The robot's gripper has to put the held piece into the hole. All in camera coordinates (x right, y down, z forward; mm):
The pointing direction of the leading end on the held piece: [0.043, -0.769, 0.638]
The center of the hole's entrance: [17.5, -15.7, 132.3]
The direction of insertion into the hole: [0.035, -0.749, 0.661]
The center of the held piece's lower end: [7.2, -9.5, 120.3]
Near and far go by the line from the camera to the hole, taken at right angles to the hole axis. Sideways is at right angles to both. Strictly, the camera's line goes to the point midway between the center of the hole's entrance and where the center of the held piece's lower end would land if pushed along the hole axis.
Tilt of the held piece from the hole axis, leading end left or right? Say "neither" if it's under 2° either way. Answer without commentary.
neither

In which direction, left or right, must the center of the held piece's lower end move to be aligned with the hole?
Right

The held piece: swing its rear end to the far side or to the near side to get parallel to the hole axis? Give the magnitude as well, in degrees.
Near side, 2°

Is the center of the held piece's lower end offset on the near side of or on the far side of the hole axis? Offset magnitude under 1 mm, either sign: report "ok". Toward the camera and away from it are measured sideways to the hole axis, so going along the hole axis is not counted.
Near side
